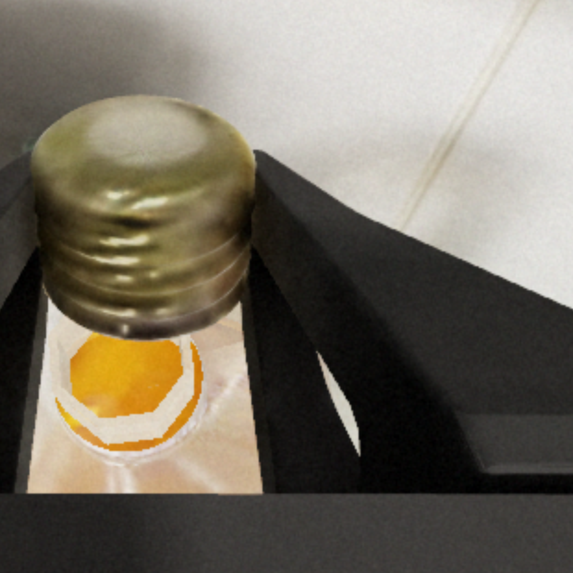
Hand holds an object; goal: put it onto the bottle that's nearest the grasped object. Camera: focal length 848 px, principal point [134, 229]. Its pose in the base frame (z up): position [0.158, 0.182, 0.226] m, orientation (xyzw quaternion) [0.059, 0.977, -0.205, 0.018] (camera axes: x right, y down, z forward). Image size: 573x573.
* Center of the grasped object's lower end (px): [144, 262]
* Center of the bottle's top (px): [120, 352]
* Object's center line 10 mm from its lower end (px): [145, 205]
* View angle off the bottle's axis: 16 deg
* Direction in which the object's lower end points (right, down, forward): [0.00, 0.75, 0.66]
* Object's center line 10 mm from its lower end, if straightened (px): [141, 233]
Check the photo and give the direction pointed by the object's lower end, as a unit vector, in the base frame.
[0.10, 0.42, -0.90]
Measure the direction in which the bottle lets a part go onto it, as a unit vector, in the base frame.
[0.00, 0.00, -1.00]
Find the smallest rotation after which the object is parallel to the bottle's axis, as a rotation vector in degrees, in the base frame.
[-25, 6, 0]
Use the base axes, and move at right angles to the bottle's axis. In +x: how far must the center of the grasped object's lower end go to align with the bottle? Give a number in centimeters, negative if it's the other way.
0.55
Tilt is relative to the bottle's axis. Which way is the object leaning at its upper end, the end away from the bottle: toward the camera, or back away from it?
Back away from it
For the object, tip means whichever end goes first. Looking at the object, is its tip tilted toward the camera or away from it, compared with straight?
toward
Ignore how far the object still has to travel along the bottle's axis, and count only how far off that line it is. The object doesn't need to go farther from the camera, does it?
No, it doesn't.
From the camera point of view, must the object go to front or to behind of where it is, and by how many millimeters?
To front, 6.3 mm
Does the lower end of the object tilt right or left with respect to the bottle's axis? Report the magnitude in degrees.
8 deg left
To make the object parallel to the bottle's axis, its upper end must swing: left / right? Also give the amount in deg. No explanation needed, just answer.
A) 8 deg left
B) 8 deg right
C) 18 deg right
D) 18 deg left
A
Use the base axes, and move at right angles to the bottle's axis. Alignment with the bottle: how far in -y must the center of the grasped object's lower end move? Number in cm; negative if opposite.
-0.67
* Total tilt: 26 deg
